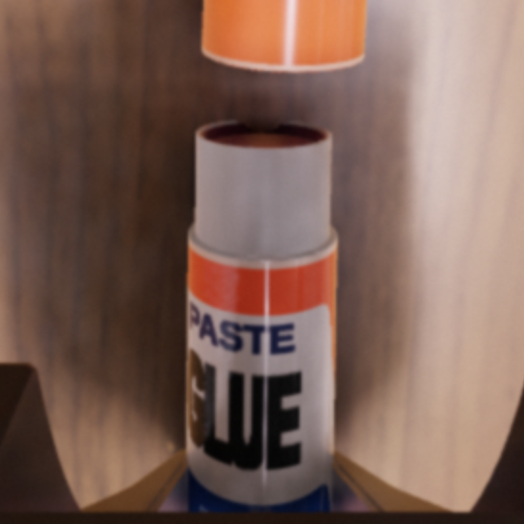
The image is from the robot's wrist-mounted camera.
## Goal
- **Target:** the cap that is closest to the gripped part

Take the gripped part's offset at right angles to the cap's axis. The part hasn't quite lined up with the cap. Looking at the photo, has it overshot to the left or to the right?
It has overshot to the left.
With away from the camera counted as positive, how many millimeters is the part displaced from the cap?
4 mm
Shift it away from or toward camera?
Toward
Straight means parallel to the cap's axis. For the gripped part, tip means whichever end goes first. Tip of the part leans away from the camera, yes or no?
Yes
